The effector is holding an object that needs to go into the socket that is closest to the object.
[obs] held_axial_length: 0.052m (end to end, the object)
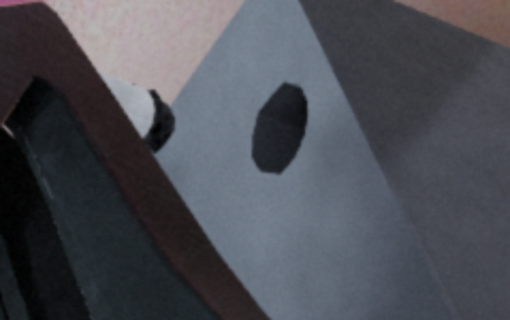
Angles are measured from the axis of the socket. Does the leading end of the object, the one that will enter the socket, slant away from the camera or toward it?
away
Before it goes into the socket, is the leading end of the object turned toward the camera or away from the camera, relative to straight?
away
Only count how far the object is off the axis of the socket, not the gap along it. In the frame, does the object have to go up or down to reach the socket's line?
It has to go up in the frame.
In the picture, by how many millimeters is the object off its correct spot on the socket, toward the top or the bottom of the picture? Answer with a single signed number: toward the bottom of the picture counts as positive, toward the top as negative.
+4.3 mm
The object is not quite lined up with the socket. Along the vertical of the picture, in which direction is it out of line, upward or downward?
Downward
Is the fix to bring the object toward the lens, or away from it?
Away from the lens, 3.2 mm.
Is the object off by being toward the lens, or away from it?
Toward the lens, 3.2 mm.
